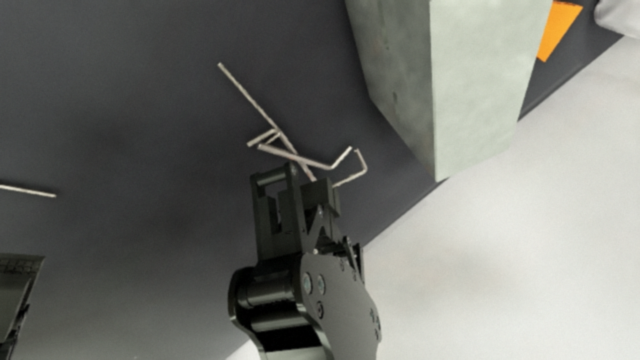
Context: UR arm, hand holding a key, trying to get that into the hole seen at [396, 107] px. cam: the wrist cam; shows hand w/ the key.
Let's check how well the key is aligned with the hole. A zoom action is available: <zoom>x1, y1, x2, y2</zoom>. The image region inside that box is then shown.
<zoom>310, 70, 460, 220</zoom>
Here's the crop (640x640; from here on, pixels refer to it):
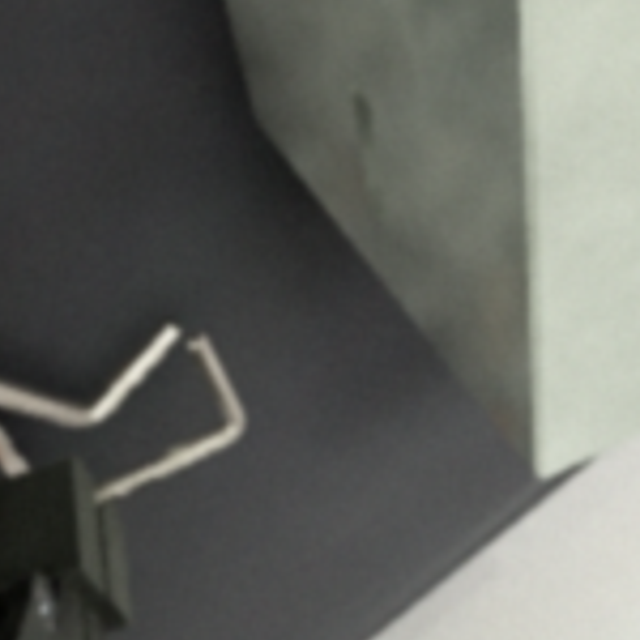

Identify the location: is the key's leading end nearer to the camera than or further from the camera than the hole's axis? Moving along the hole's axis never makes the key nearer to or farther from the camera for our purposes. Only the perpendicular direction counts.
Further

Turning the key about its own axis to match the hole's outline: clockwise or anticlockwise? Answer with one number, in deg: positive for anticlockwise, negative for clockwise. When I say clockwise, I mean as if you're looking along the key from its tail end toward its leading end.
-9.2

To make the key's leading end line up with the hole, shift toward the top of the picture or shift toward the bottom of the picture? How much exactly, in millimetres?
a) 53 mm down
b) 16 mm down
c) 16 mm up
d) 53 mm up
c

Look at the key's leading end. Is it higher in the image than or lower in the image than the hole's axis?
Lower

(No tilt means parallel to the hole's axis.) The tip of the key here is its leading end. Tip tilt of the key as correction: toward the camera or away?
As correction, the tip should be tilted 5.3° away from the camera.

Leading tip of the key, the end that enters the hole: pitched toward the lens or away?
Toward the lens

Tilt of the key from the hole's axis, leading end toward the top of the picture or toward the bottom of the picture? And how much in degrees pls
0.3° up
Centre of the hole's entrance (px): (370, 159)
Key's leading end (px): (227, 381)
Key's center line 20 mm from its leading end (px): (79, 453)
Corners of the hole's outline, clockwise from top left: (350, 82), (368, 102), (388, 229), (372, 209)
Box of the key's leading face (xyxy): [201, 329, 250, 428]
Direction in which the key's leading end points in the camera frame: [0.88, -0.43, -0.18]
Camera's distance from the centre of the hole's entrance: 13.7 cm
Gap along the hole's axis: 24 mm
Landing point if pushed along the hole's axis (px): (414, 290)
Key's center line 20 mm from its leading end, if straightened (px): (78, 453)
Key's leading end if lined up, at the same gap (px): (173, 257)
